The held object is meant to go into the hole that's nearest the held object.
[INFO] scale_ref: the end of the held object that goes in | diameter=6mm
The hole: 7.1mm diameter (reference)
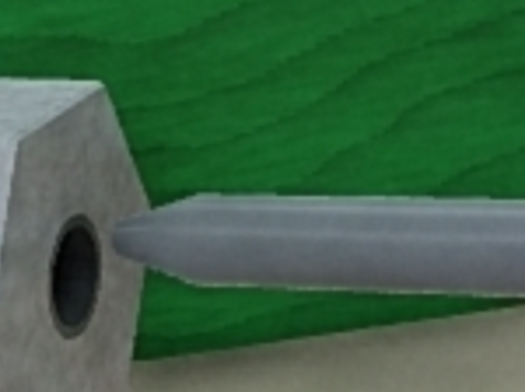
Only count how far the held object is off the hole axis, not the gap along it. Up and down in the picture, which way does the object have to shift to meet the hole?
Down
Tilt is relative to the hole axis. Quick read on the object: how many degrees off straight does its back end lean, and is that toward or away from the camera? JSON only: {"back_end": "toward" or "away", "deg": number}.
{"back_end": "away", "deg": 3}
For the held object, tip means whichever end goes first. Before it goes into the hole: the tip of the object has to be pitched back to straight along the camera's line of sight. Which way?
Away from the lens
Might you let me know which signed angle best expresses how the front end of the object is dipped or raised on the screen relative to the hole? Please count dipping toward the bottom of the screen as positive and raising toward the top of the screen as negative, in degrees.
+2°
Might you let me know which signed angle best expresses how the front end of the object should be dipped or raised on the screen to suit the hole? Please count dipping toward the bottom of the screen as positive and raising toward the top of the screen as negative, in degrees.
-2°
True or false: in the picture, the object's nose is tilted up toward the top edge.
False
